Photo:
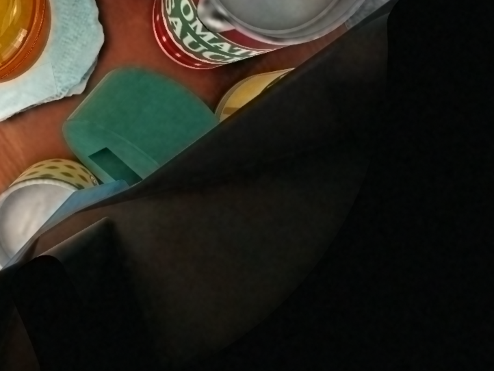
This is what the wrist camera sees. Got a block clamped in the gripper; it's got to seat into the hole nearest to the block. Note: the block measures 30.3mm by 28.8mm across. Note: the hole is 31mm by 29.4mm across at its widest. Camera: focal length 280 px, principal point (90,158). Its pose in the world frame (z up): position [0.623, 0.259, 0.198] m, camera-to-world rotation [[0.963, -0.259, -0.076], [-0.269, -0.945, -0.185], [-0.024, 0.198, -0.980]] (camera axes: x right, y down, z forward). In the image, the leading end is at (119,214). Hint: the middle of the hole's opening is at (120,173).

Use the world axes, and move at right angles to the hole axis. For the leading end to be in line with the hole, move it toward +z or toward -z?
-z

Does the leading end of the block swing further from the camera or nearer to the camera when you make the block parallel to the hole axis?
Nearer

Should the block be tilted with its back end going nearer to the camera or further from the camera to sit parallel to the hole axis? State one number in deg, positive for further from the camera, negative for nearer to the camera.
21.1

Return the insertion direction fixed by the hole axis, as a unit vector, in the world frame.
[0.75, 0.49, -0.43]

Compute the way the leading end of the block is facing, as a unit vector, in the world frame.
[0.65, 0.28, -0.71]

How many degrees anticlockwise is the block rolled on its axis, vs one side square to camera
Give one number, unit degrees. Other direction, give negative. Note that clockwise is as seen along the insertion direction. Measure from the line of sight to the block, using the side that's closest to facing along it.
-29.2

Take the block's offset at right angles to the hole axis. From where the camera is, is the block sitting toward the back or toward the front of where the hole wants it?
front

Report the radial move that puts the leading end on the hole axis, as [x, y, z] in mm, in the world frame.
[-10.4, -2.5, -21.0]

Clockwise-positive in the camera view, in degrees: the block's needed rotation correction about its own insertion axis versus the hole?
-9.8°

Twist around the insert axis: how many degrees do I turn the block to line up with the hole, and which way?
9.8°, counterclockwise

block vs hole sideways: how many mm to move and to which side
9.9 mm, left
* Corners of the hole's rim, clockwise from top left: (87,156), (106,146), (159,193), (131,194)
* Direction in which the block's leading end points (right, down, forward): [0.57, -0.57, 0.60]
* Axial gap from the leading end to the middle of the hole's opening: 19.9 mm
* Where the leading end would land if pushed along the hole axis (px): (148,174)
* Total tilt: 21.1°
